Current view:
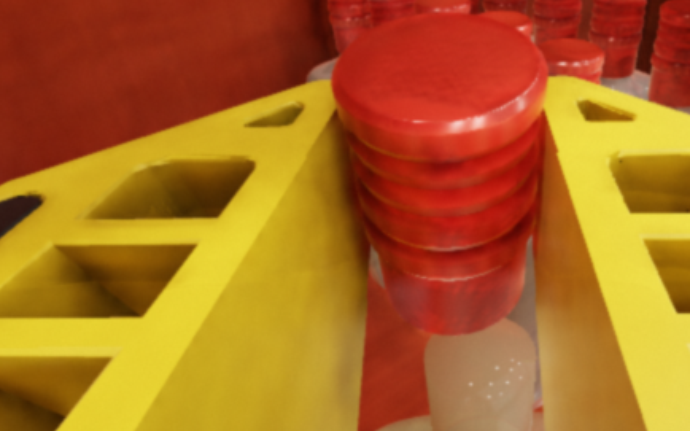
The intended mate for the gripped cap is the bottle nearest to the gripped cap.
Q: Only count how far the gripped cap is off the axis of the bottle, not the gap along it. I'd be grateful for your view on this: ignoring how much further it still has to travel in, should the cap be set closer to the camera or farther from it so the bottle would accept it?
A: closer
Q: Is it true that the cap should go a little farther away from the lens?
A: No
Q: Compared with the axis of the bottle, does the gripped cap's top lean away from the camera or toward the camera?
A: toward
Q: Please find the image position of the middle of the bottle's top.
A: (480, 354)
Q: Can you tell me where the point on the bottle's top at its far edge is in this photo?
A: (477, 313)
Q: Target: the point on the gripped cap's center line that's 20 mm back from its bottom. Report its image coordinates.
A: (447, 179)
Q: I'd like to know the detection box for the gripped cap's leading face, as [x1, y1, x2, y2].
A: [385, 228, 523, 337]
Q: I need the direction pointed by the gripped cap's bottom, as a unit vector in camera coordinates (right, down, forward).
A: [0.02, 0.67, 0.74]
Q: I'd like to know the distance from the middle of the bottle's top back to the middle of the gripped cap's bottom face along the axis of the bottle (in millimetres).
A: 14.8
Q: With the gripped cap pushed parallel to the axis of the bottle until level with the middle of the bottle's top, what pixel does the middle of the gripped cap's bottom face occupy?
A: (458, 344)
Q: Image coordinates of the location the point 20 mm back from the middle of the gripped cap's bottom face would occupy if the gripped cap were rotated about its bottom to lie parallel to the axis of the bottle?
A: (448, 163)
